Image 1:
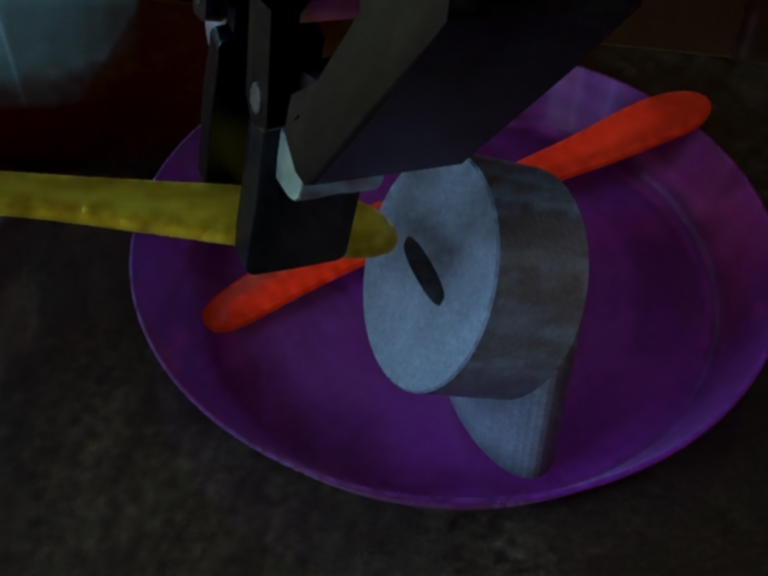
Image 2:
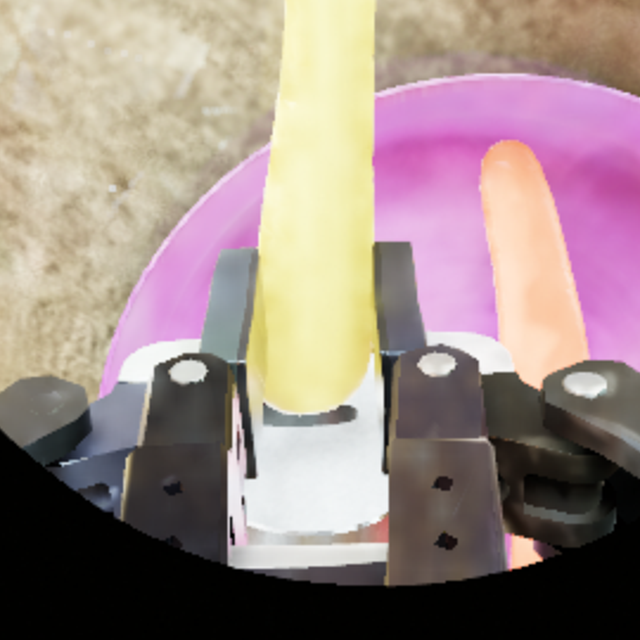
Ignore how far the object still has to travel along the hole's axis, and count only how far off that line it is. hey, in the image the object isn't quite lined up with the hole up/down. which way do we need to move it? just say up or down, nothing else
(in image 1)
down
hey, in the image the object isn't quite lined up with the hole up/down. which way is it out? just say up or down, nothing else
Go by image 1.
up
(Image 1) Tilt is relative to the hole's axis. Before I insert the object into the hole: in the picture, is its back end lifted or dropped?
Dropped
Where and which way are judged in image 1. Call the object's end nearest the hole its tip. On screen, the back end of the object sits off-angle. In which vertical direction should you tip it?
Up
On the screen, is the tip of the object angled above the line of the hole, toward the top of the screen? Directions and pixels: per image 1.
Yes
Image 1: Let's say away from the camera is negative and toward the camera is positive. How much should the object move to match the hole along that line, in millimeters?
-5.8 mm
